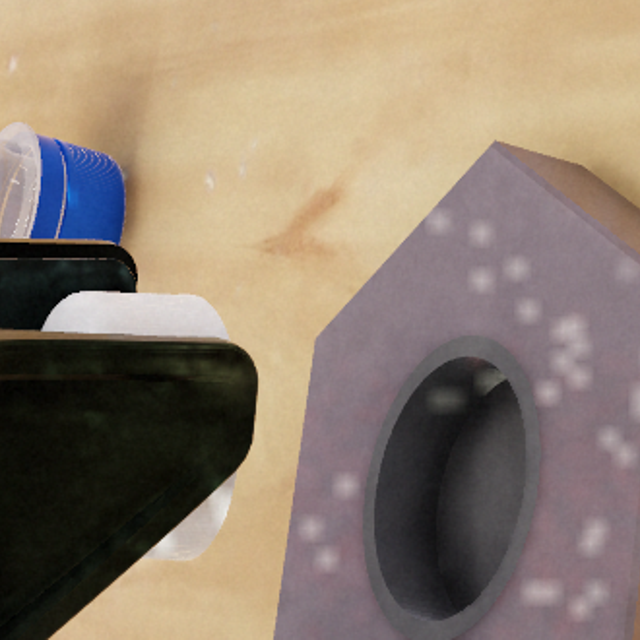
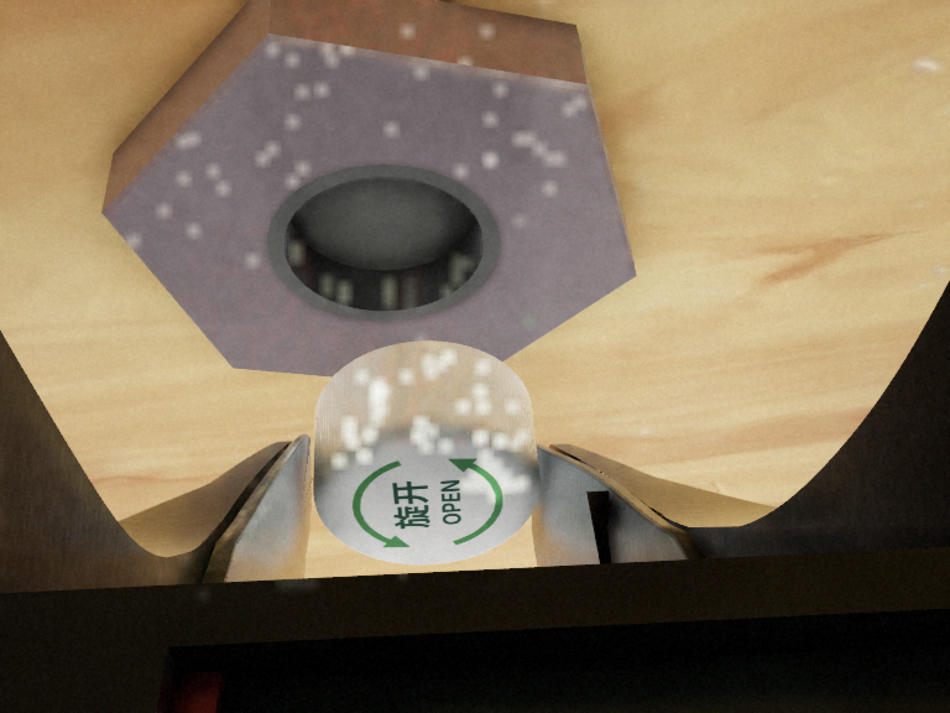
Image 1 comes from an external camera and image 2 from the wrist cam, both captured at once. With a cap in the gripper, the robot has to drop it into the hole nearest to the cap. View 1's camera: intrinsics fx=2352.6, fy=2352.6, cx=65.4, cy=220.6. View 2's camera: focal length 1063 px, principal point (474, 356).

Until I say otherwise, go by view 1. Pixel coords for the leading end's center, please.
(186, 427)

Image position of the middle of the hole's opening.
(446, 487)

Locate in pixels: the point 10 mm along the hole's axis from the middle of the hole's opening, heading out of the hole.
(374, 471)

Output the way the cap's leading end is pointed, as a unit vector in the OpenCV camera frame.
[0.94, 0.06, 0.35]

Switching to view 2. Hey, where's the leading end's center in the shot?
(424, 418)

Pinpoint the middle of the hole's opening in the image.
(384, 249)

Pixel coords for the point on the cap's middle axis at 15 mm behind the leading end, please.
(428, 503)

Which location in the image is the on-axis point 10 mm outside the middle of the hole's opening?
(385, 298)

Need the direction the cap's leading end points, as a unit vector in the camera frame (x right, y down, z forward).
[-0.07, -0.70, 0.71]

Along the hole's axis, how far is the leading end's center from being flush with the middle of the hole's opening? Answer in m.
0.0324 m

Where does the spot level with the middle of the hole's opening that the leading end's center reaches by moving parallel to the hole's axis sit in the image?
(417, 245)

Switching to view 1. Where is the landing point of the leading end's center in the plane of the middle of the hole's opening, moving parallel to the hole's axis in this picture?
(424, 479)

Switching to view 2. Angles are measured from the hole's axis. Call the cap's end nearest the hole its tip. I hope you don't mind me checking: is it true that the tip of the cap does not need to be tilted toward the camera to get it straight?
No

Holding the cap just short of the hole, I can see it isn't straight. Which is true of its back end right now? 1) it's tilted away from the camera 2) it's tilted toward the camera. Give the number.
2

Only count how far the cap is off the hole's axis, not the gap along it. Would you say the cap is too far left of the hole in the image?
No

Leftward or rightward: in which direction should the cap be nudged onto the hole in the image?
Leftward

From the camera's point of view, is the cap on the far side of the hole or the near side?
The near side

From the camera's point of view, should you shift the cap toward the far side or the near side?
The far side

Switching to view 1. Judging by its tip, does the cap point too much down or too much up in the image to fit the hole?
up

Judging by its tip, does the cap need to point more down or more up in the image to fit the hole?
down
